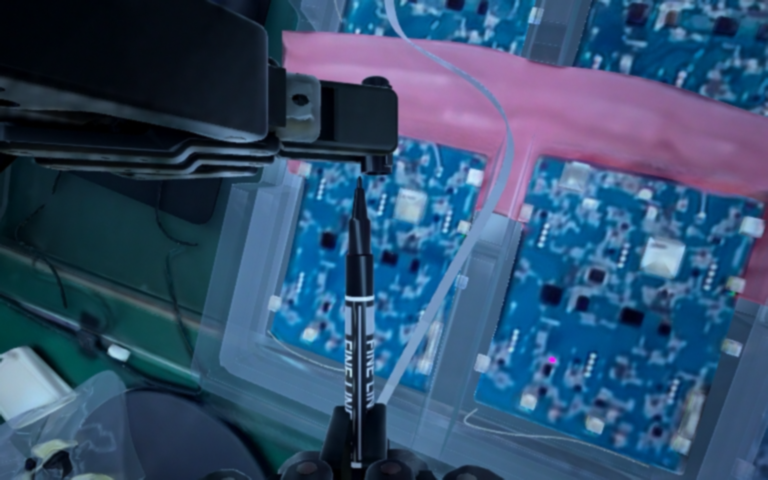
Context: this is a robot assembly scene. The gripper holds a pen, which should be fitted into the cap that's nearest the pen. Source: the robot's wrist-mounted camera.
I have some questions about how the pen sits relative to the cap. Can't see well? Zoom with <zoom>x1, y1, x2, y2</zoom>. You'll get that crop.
<zoom>300, 120, 440, 260</zoom>
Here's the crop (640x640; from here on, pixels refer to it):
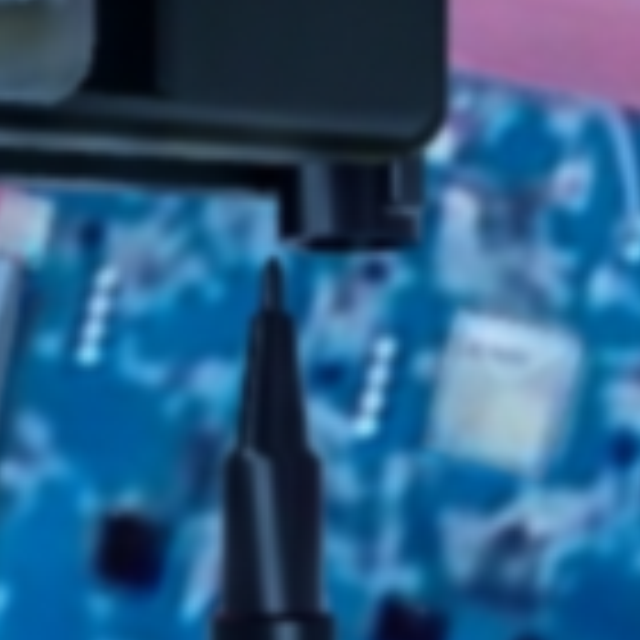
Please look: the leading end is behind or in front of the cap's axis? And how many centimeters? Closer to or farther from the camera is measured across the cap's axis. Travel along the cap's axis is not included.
Unclear from this view: somewhere between 1.10 cm in front and 0.10 cm in front. A closer look or another angle would help.
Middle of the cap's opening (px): (348, 243)
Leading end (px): (272, 256)
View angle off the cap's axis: 82°
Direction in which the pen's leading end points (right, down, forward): [0.00, -1.00, -0.04]
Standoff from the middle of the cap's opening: 0.17 cm
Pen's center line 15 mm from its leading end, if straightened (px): (271, 460)
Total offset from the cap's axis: 0.75 cm
